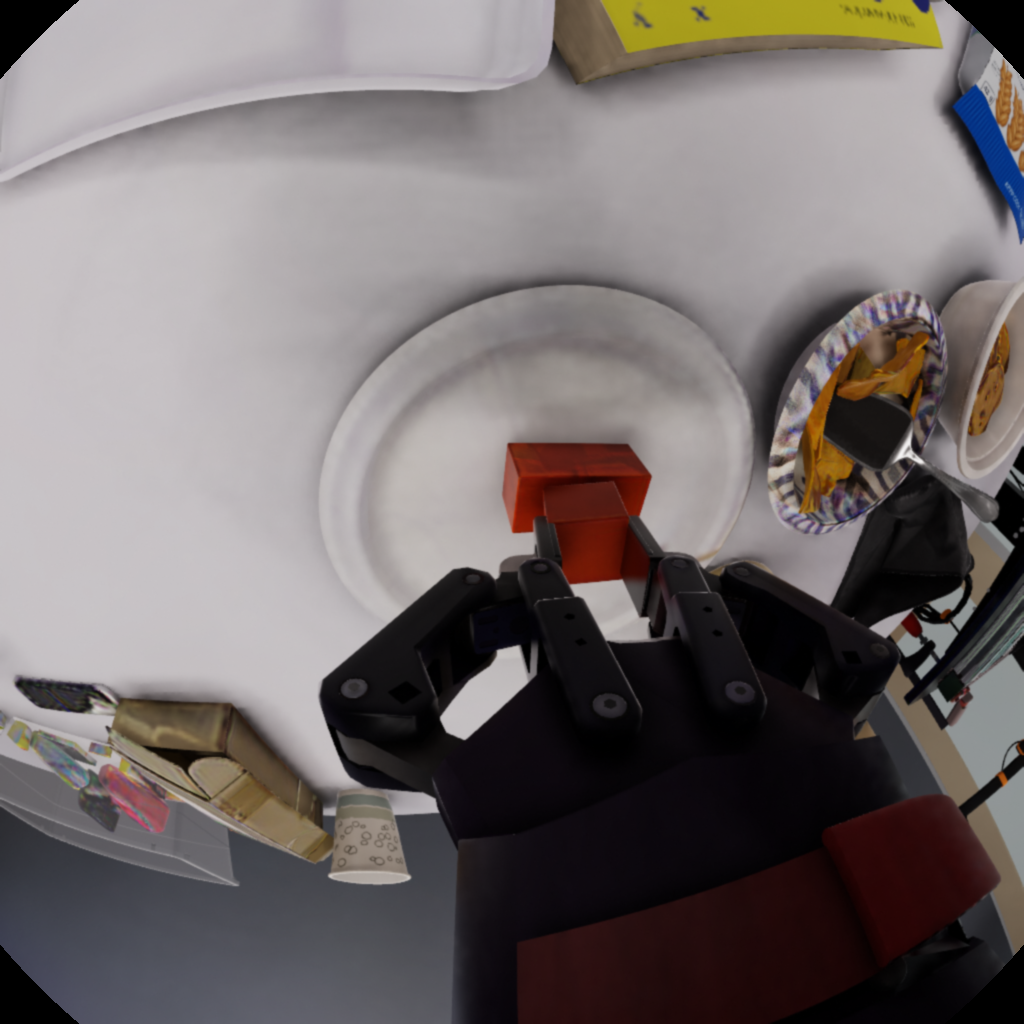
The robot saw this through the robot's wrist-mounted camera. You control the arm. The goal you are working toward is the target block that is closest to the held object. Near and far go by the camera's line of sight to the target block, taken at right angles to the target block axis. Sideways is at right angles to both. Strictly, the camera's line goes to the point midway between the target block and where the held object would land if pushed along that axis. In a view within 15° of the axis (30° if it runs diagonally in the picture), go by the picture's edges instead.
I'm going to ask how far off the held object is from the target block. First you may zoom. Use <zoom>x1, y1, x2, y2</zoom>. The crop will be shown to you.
<zoom>440, 370, 730, 660</zoom>
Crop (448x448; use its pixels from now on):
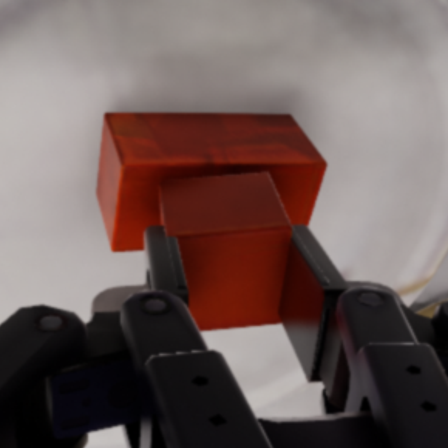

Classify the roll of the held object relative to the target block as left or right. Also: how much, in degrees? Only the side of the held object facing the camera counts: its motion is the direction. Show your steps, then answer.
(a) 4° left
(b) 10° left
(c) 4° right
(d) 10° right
Across its leading end, its midline runs from (161, 227) to (268, 217)
Matched to the target block, that would run from (161, 218) to (267, 226)
So it's rolled about 10° left
Final answer: b

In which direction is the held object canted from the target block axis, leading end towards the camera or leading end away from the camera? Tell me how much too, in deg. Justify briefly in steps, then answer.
If it were straight, the held object would be seen about 43° from end-on
It's seen about 32° from end-on
Its rear end leans 43 - 32 = 11° towards the camera, so its leading end points away from the camera
Final answer: 11° away

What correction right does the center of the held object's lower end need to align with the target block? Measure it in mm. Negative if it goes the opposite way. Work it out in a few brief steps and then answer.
Leading end at (215, 222), target block at (221, 208)
Gap along the axis ≈ 4.9 mm
Pushed straight on, it lands at (210, 211)
Its miss has a component of 11.6 px left
Scale that way ≈ 3.66 px/mm
Offset = 11.6 / 3.66 = 3.2 mm
Final answer: +3.2

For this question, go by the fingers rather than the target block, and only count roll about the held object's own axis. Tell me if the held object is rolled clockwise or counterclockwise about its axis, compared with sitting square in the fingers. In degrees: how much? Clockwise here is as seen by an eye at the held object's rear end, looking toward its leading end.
6° counterclockwise

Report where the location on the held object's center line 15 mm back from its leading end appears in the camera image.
(223, 253)

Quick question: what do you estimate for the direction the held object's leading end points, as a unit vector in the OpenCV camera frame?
[-0.01, -0.51, 0.86]

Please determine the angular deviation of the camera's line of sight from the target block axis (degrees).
42

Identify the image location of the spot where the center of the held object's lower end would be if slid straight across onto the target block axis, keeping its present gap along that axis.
(226, 219)

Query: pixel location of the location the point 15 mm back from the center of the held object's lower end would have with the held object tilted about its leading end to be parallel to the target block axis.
(232, 259)
